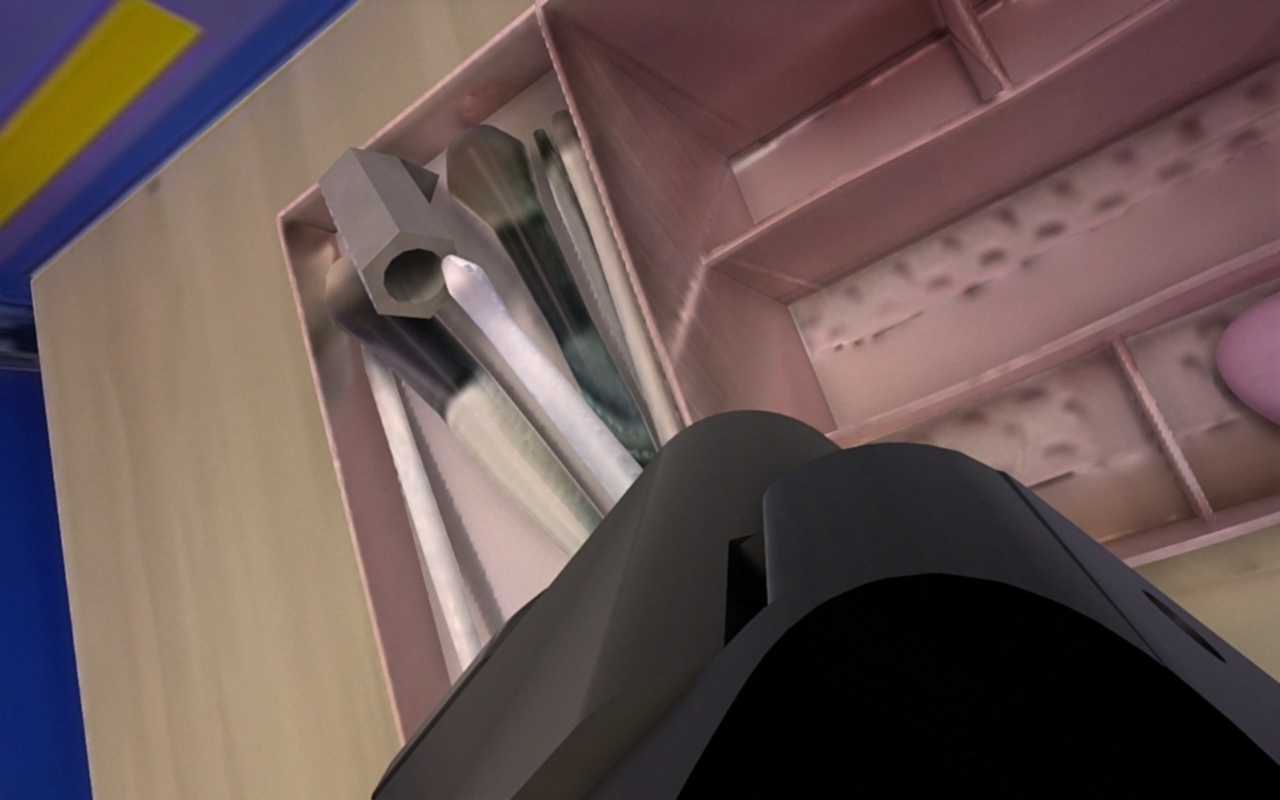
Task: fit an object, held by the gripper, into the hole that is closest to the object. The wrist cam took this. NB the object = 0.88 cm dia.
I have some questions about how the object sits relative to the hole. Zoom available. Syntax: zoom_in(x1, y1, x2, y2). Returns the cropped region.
zoom_in(340, 160, 560, 380)
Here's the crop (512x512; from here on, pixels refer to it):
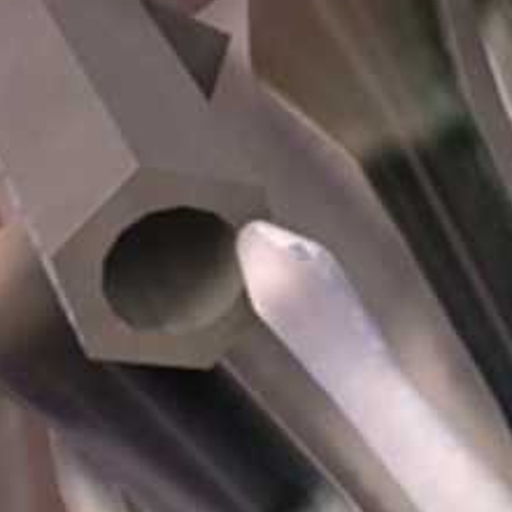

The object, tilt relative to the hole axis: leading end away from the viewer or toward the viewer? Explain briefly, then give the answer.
If it were straight, the object would be seen about 33° from end-on
It's seen about 43° from end-on
Its tail end leans 43 - 33 = 10° away from the viewer, so its leading end points toward the viewer
Answer: toward

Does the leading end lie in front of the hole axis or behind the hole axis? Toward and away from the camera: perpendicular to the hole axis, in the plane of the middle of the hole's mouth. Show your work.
Leading end at (255, 238), hole at (175, 272)
Gap along the axis ≈ 3.2 mm
Pushed straight in, it lands at (245, 222)
Its miss has a component of 9.7 px toward the viewer
Scale that way ≈ 8.98 px/mm
Offset = 9.7 / 8.98 = 1.1 mm
Answer: in front

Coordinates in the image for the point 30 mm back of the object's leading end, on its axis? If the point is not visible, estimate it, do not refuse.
(406, 426)

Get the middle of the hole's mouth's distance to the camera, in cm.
18.5 cm

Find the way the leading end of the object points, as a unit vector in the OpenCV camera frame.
[-0.57, -0.64, 0.52]
